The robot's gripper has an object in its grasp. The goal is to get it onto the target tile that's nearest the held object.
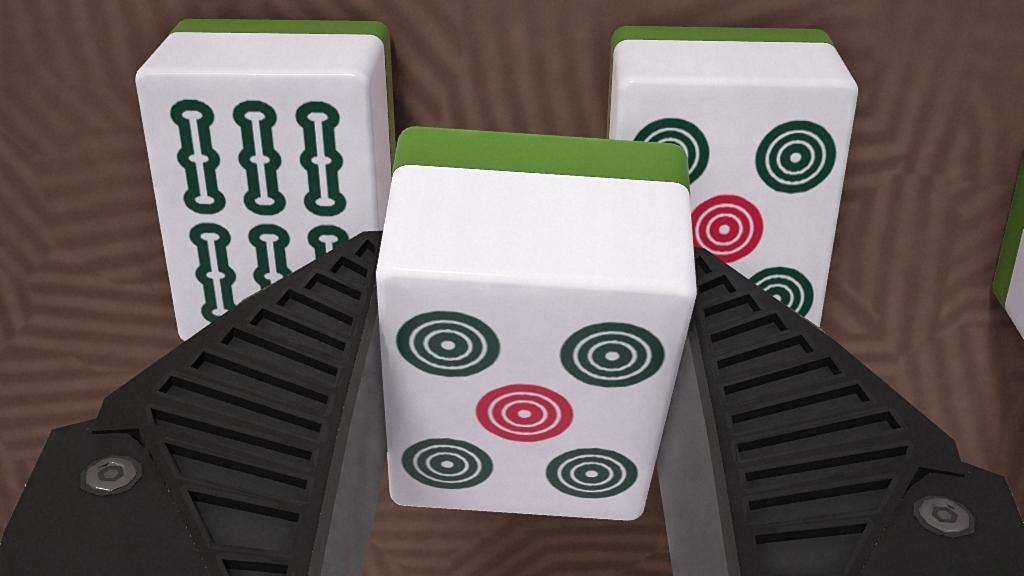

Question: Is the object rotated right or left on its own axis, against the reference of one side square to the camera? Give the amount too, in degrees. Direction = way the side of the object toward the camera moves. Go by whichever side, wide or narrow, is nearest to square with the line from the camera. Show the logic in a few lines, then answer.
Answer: Across its leading end, its midline runs from x=403, y=258 to x=661, y=275
Square to the camera, that would run from x=403, y=260 to x=661, y=273
So it's rolled about 1° right
Answer: Right, 1°
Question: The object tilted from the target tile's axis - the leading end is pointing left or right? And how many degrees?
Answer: Right, 3°
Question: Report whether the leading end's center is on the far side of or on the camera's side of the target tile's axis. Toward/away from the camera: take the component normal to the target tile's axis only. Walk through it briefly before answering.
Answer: Leading end at x=532, y=266, target tile at x=724, y=229
Gap along the axis ≈ 23.5 mm
Pushed straight on, it lands at x=535, y=192
Its miss has a component of 58.8 px towards the camera
Scale that way ≈ 5.7 px/mm
Offset = 58.8 / 5.7 = 10.3 mm
Answer: Camera's side
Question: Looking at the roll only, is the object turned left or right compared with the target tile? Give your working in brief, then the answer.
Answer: Across its leading end, its midline runs from x=403, y=258 to x=661, y=275
Matched to the target tile, that would run from x=403, y=262 to x=662, y=270
So it's rolled about 3° right
Answer: Right
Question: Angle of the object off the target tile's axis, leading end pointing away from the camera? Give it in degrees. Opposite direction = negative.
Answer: -17
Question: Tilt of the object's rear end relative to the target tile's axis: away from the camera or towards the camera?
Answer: Away
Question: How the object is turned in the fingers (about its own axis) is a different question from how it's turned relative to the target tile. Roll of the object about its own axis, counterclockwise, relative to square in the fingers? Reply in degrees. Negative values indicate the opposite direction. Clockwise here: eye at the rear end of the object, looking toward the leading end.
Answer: -1
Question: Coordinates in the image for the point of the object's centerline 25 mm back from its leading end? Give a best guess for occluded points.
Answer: x=525, y=413
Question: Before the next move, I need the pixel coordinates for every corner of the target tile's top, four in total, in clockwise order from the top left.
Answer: x=618, y=76, x=863, y=81, x=816, y=362, x=603, y=357
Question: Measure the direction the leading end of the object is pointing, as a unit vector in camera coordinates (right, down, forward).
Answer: [0.05, -0.74, 0.67]
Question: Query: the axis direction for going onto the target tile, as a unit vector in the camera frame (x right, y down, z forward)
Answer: [0.04, -0.51, 0.86]
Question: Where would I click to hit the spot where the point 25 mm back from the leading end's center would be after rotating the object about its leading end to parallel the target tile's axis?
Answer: x=528, y=369
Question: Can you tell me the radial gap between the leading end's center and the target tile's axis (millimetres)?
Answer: 30.3 mm
